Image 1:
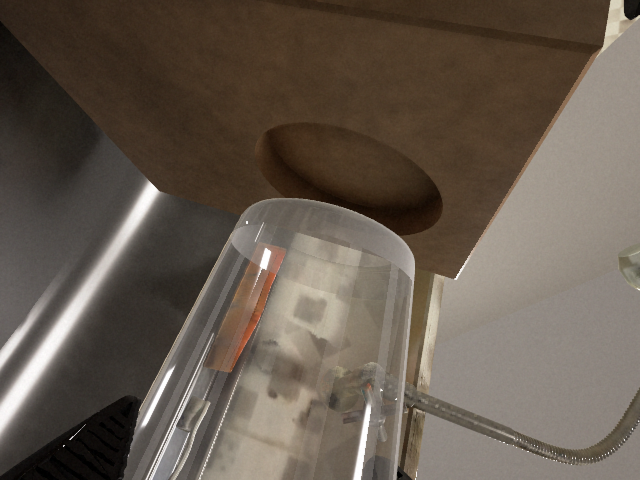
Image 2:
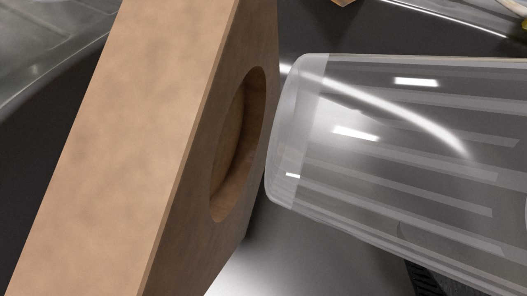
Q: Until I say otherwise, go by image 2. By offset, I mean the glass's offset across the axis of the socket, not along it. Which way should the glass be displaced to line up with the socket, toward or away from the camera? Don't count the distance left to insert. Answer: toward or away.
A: toward
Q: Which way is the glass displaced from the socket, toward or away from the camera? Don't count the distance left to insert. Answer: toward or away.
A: away
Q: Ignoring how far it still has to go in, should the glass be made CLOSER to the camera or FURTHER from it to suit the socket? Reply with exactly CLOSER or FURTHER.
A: CLOSER
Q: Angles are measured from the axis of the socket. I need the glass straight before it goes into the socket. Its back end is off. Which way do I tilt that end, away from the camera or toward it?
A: Away from the camera.
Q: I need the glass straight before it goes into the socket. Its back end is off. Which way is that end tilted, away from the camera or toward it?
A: Toward the camera.
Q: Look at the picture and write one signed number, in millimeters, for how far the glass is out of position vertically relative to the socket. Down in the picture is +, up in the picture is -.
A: -11.3 mm
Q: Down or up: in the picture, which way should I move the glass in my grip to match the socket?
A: down
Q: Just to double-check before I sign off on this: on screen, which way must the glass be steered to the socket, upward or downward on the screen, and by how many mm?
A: Downward, 11.3 mm
